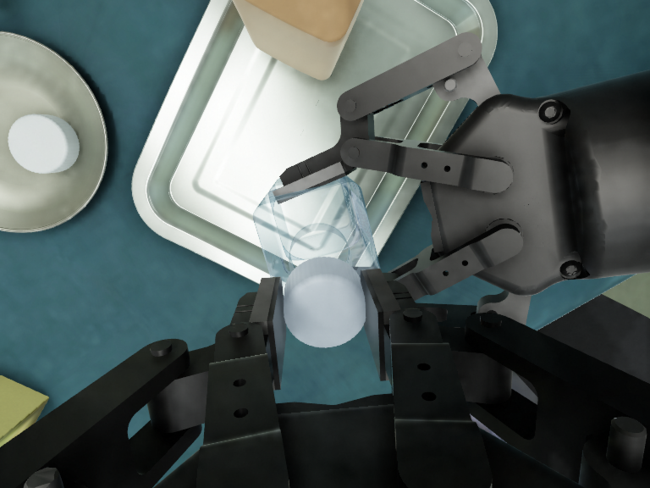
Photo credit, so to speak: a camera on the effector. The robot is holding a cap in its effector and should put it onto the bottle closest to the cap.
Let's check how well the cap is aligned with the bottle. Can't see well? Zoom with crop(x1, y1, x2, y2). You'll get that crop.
crop(200, 100, 450, 350)
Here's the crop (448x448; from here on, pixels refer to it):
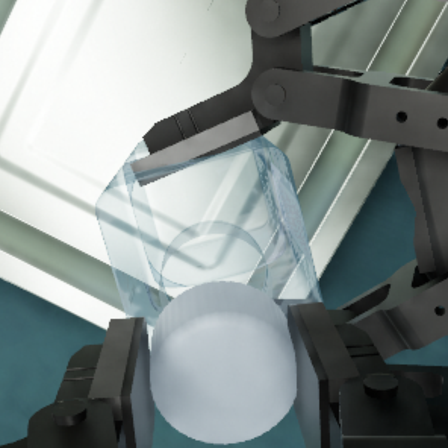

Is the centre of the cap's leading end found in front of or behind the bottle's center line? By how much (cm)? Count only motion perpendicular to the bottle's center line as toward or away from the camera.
behind, 1.1 cm

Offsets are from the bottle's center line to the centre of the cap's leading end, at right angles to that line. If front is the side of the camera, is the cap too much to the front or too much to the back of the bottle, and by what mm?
Too much to the back, 11 mm.

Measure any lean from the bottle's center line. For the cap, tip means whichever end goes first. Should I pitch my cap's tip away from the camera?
Yes.

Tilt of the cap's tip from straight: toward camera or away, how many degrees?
Toward, 9°

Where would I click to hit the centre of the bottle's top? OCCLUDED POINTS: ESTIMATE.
(213, 269)

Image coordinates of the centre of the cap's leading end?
(221, 344)

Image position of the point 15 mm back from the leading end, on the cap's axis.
(225, 381)

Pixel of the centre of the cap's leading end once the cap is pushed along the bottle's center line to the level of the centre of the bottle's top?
(218, 316)

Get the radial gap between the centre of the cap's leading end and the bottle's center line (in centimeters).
1.1 cm

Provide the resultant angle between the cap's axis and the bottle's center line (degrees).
9°
